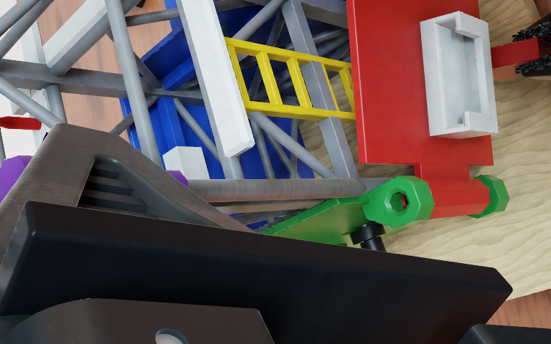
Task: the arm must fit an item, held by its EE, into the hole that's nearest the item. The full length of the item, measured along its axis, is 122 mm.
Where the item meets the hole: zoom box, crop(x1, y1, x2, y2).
crop(320, 140, 440, 260)
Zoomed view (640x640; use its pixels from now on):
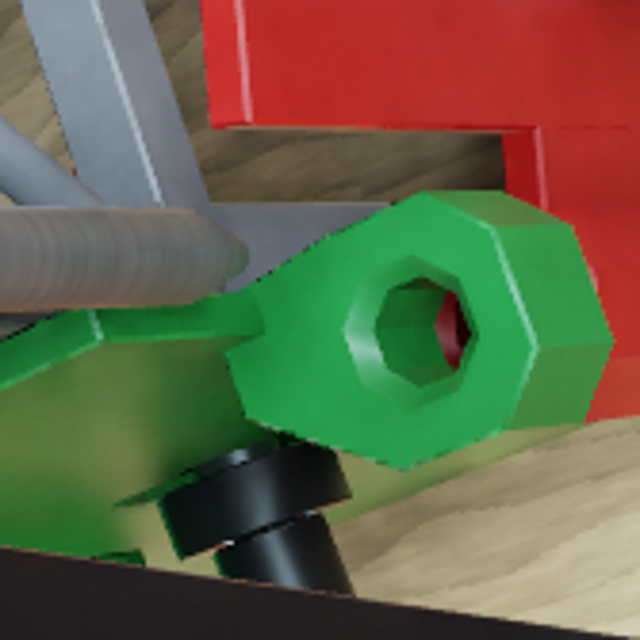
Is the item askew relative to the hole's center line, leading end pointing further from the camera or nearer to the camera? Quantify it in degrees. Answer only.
Nearer, 1°
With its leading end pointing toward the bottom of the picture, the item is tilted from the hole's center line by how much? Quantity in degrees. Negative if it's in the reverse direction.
0
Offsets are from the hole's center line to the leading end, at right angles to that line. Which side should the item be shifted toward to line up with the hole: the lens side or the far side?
the lens side
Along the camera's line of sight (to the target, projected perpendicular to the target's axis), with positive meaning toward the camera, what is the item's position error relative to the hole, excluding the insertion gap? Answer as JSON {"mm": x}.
{"mm": -8.2}
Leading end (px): (237, 256)
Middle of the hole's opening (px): (410, 332)
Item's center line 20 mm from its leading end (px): (40, 259)
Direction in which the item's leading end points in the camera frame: [0.68, 0.01, 0.73]
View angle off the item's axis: 35°
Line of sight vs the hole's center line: 32°
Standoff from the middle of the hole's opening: 6.5 mm
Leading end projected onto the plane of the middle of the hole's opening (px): (295, 254)
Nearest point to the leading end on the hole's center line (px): (353, 335)
